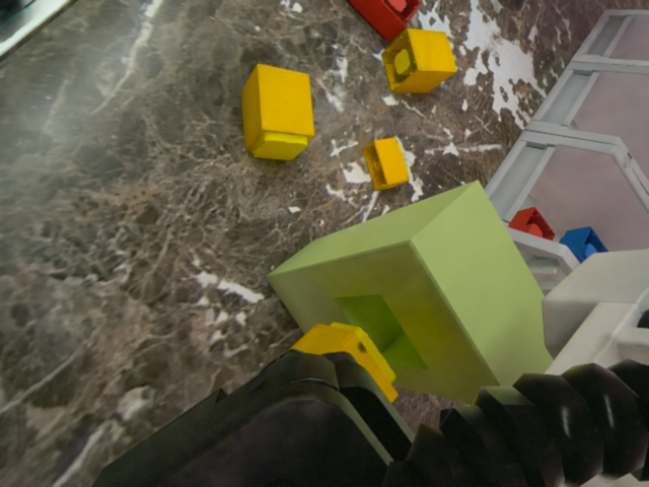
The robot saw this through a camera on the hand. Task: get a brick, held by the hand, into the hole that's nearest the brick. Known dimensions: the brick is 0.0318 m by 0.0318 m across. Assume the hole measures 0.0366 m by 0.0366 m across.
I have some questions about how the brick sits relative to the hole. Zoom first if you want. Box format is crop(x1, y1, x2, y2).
crop(310, 260, 480, 430)
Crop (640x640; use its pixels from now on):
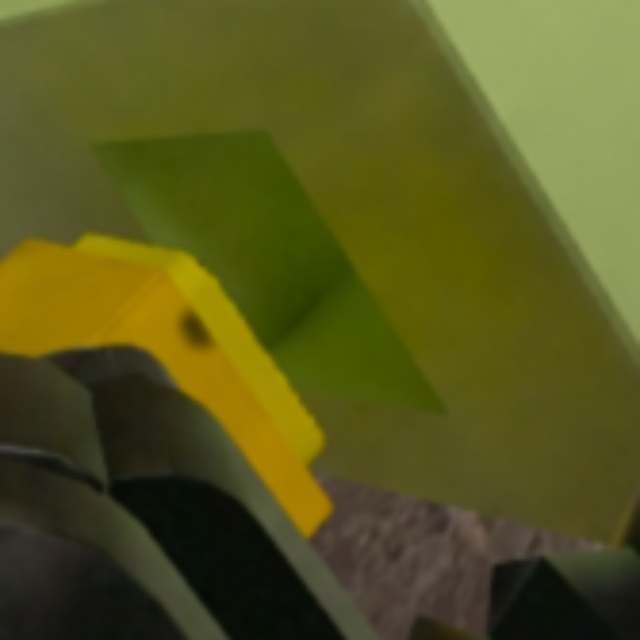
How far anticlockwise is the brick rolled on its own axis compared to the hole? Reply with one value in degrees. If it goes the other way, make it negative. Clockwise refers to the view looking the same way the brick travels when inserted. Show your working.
Across its leading end, its midline runs from (134, 240) to (264, 425)
Matched to the hole, that would run from (131, 240) to (267, 426)
So it's rolled about 2° clockwise
=> -2
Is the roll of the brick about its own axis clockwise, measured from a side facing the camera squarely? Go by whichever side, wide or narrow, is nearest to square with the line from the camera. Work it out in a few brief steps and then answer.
Across its leading end, its midline runs from (134, 240) to (264, 425)
Square to the camera, that would run from (114, 245) to (289, 426)
So it's rolled about 28° clockwise
=> Yes
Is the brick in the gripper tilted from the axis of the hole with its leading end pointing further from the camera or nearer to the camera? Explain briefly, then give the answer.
If it were straight, the brick would be seen about 67° from end-on
It's seen about 72° from end-on
Its back end leans 72 - 67 = 5° further from the camera, so its leading end points nearer to the camera
=> Nearer
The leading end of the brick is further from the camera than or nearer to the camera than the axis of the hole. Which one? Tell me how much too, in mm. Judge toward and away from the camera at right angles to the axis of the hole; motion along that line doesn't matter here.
Further, 0.7 mm
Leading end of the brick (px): (200, 334)
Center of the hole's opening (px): (254, 268)
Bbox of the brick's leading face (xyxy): [78, 229, 337, 451]
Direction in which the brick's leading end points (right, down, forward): [0.71, -0.58, 0.40]
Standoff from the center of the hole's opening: 9.9 mm
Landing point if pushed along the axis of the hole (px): (257, 276)
